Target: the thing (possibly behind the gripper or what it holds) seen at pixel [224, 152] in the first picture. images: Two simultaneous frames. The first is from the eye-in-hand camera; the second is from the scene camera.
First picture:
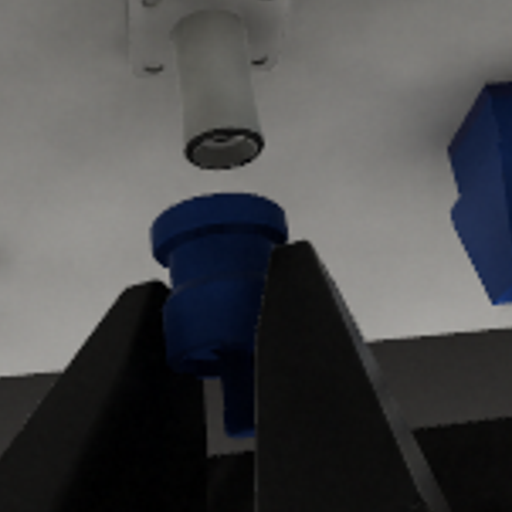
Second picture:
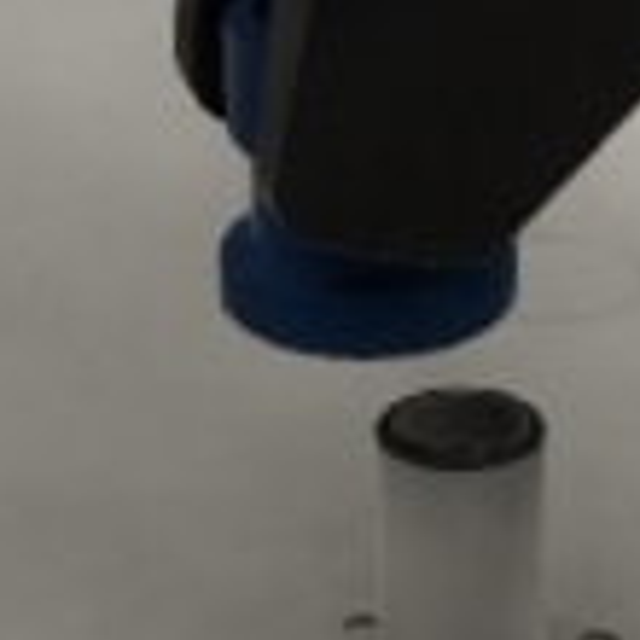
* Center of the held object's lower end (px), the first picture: (217, 220)
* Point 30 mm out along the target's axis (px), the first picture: (265, 448)
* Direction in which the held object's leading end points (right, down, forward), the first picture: [-0.10, -0.88, 0.46]
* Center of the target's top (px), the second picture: (460, 421)
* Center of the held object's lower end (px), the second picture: (369, 301)
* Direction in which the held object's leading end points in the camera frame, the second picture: [-0.01, 0.93, 0.37]
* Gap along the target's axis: 5.6 mm
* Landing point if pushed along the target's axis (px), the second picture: (371, 405)
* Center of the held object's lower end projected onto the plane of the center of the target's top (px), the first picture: (211, 173)

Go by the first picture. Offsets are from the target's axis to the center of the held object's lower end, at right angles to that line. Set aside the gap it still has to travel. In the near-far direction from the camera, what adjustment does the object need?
Move it nearer the camera.

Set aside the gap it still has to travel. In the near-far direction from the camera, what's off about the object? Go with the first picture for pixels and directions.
It's too far from the camera.

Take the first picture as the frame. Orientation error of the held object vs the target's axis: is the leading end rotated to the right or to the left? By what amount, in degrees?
0°

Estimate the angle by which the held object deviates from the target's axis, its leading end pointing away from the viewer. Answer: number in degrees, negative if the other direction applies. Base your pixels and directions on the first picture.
0

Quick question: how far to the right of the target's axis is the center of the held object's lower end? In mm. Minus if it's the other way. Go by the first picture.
-1.7

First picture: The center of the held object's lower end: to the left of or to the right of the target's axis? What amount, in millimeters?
Left, 1.7 mm
